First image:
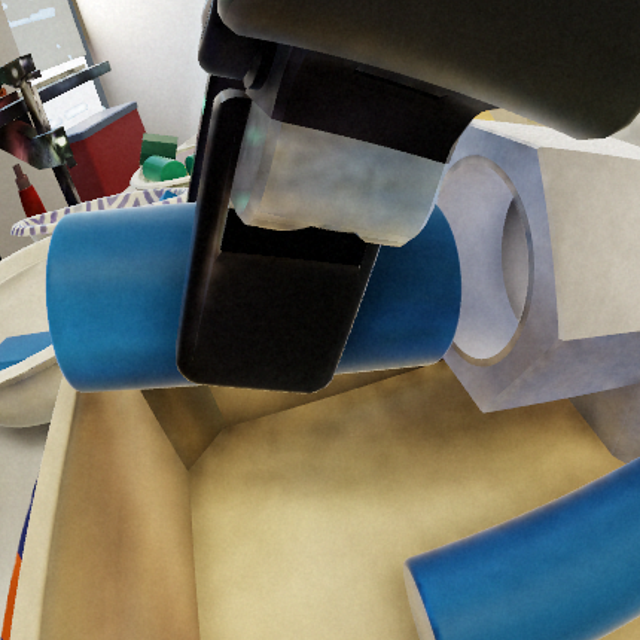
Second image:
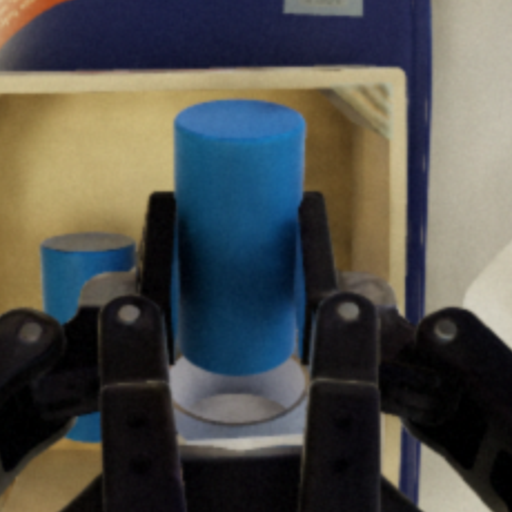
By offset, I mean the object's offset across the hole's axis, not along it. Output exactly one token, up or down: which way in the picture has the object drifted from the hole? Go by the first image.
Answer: down
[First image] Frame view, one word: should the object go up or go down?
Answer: up
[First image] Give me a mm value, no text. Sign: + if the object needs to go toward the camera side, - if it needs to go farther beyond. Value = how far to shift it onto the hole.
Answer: 1.9
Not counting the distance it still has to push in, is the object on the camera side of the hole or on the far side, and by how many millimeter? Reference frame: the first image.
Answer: On the far side, 1.9 mm.
